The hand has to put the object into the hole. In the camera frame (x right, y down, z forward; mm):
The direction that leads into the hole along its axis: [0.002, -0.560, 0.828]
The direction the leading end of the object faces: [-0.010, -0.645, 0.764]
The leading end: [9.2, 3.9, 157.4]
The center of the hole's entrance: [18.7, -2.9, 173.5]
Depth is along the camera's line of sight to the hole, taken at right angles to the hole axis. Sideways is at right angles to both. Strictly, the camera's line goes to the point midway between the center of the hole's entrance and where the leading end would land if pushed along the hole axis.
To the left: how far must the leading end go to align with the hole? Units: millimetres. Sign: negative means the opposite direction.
-8.9

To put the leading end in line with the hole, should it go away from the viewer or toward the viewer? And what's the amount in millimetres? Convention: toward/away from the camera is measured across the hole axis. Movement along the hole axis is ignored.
4.7 mm away

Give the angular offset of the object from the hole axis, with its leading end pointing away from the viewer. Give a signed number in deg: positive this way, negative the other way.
-6
